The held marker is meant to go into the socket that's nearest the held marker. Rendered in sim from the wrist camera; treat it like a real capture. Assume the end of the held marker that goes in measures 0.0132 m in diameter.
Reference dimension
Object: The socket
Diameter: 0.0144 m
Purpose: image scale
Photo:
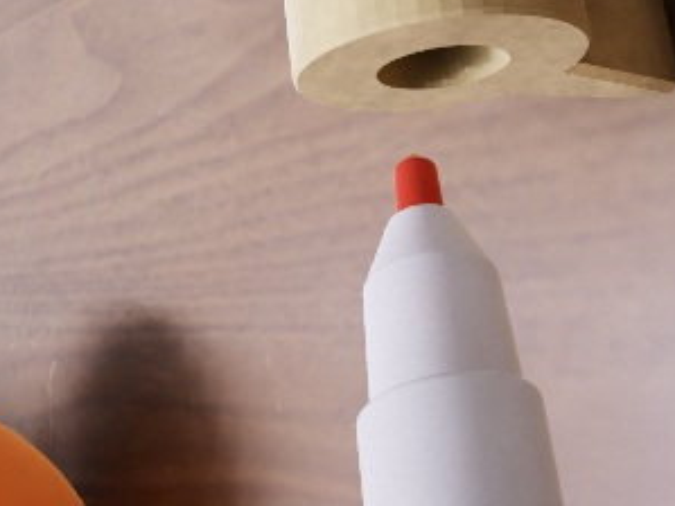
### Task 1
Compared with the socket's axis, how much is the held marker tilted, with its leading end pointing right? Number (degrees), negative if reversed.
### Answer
-1
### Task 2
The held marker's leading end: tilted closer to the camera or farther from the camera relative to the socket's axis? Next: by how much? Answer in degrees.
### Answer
20° farther
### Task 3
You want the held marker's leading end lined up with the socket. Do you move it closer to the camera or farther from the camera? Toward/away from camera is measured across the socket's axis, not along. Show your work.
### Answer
Leading end at x=412, y=153, socket at x=442, y=68
Gap along the axis ≈ 9.6 mm
Pushed straight in, it lands at x=400, y=63
Its miss has a component of 10.7 px closer to the camera
Scale that way ≈ 2.86 px/mm
Offset = 10.7 / 2.86 = 3.7 mm
Answer: farther
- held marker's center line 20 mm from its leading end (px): x=439, y=336
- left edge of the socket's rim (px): x=376, y=77
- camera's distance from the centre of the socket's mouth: 13.8 cm
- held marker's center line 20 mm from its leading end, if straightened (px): x=440, y=356
